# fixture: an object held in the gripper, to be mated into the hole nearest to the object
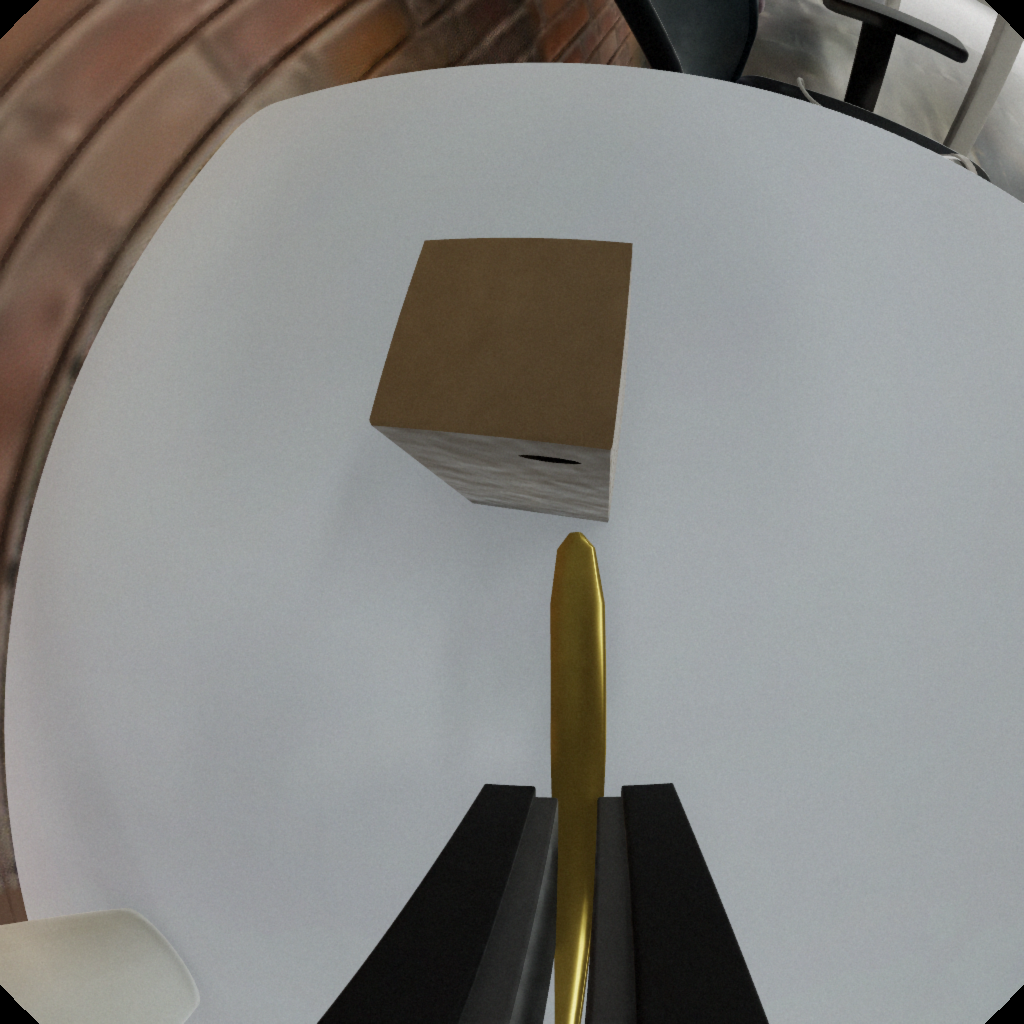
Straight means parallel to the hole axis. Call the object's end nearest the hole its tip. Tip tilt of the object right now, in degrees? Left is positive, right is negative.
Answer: +11°
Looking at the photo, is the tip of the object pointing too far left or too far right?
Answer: It's pointing too far left.
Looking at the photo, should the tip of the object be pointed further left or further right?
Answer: It should be pointed further right.
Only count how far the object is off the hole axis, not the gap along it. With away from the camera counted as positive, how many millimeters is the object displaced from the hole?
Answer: 5.7 mm
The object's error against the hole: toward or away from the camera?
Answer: Away
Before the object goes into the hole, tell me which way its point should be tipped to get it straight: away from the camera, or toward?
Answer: Toward
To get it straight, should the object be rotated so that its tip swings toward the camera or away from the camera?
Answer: Toward the camera
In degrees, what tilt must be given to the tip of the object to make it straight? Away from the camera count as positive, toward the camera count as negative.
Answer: -2°
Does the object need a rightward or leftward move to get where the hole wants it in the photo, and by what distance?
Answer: Leftward, 4.5 mm
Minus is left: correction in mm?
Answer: -4.5 mm
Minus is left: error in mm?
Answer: 4.5 mm
